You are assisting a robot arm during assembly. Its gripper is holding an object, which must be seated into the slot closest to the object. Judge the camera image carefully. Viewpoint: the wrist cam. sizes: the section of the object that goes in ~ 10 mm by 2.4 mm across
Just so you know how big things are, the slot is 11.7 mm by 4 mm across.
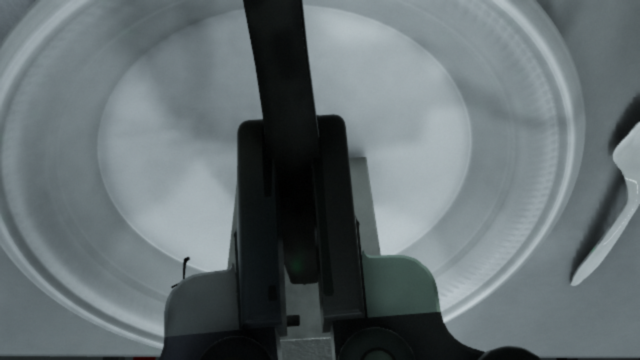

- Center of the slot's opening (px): (281, 321)
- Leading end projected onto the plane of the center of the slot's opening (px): (309, 318)
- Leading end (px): (304, 281)
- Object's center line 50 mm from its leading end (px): (293, 197)
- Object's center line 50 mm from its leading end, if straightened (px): (288, 148)
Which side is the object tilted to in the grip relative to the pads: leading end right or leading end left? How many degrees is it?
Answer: Right, 1°
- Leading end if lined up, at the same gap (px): (274, 285)
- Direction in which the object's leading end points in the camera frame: [0.02, 0.51, 0.86]
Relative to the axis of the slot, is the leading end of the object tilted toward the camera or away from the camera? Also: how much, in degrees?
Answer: Away, 15°
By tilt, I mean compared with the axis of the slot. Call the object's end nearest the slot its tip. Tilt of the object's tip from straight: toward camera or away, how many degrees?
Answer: Away, 15°
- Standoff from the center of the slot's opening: 19.6 mm
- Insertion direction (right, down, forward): [0.05, 0.72, 0.70]
